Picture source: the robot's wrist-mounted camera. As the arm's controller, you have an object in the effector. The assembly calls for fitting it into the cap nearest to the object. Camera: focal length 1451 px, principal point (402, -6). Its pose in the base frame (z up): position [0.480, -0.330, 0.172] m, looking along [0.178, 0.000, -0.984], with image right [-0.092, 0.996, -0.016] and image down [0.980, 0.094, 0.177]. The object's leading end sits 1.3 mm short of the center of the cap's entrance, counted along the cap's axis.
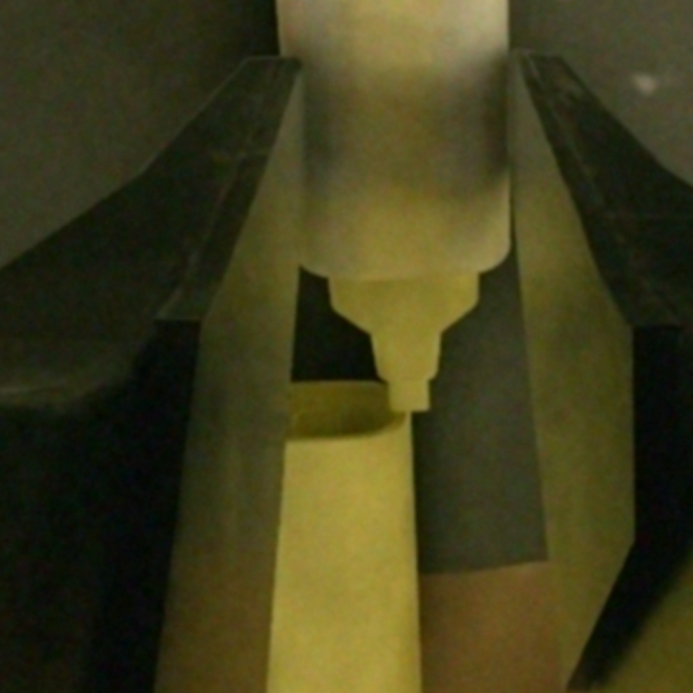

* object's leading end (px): (409, 407)
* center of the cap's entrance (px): (310, 410)
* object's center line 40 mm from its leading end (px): (396, 102)
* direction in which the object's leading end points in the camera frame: [0.03, 0.92, 0.39]
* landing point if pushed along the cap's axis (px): (409, 418)
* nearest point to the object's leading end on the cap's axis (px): (309, 400)

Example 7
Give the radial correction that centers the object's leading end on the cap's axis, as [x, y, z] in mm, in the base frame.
[1.6, -11.8, -2.8]

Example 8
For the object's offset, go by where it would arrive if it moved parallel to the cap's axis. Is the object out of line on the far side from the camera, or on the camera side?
On the camera side, 4 mm.

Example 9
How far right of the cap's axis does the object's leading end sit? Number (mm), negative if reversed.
12

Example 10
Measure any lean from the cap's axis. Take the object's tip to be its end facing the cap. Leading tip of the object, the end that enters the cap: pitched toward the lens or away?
Away

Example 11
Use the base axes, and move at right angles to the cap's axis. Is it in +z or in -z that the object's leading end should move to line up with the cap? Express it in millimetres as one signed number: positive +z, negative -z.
-3

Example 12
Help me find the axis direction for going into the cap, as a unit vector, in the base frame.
[0.99, 0.14, 0.00]

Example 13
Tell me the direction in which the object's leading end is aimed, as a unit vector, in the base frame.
[0.97, 0.12, -0.22]
